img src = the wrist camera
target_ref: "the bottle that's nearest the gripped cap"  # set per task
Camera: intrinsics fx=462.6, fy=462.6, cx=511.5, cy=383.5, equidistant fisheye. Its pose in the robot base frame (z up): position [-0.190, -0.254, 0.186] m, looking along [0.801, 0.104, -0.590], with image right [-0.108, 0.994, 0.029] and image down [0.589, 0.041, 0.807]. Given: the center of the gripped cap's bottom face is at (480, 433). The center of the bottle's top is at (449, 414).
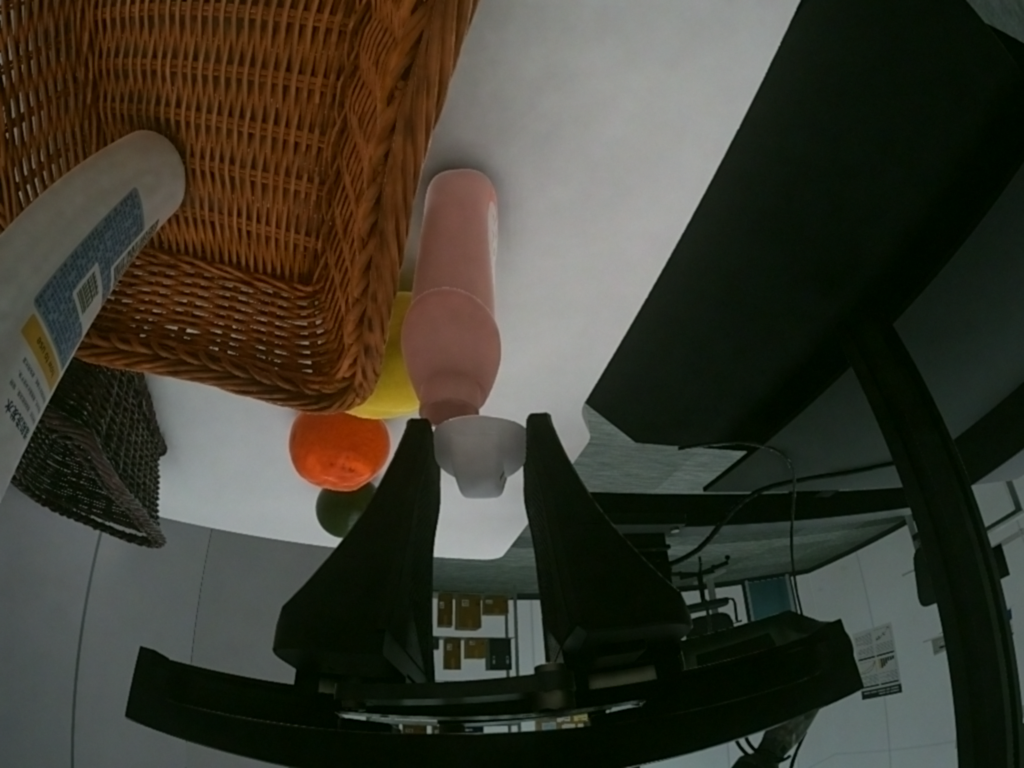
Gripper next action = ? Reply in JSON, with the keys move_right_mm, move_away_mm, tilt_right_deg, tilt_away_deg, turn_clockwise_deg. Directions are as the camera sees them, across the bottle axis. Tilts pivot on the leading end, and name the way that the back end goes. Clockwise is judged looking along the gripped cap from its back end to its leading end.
{"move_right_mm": -9.8, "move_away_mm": 3.1, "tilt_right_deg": 0, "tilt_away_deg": -8, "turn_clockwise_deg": 0}
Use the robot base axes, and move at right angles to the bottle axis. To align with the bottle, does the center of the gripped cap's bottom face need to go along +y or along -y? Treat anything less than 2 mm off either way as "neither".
-y
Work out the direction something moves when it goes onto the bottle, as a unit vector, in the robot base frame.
[0.00, 0.00, -1.00]
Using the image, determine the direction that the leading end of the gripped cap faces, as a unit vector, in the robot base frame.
[-0.14, -0.01, -0.99]
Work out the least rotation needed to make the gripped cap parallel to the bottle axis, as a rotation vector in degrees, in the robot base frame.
[0, -8, 0]
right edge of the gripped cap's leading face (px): (528, 434)
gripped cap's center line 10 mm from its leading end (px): (480, 465)
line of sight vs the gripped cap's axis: 68.1°
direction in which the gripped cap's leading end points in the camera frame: [-0.02, -0.88, 0.47]
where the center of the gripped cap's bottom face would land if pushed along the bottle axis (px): (481, 410)
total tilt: 8.2°
